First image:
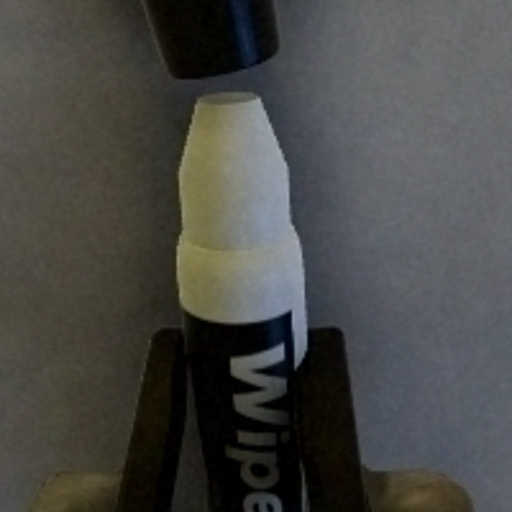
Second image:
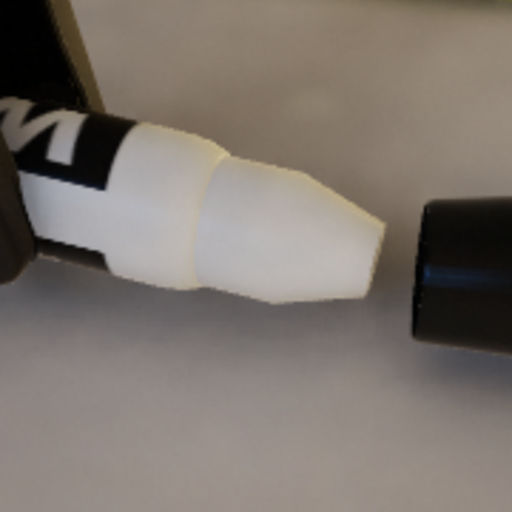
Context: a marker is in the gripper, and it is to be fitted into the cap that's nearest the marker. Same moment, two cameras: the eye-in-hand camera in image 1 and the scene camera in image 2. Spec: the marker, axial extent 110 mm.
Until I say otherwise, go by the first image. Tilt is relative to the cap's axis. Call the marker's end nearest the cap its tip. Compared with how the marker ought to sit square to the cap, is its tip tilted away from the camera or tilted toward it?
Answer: Away from the camera

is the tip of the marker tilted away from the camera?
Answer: yes

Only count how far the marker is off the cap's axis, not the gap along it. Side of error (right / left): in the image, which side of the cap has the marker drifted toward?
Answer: Left

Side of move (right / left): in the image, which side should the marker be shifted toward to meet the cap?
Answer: Right

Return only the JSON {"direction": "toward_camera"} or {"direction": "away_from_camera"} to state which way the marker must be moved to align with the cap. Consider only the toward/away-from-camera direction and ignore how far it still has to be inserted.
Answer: {"direction": "away_from_camera"}

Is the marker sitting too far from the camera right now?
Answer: No

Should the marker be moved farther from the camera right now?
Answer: Yes

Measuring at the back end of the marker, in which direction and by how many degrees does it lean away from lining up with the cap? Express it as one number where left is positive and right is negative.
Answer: +10°
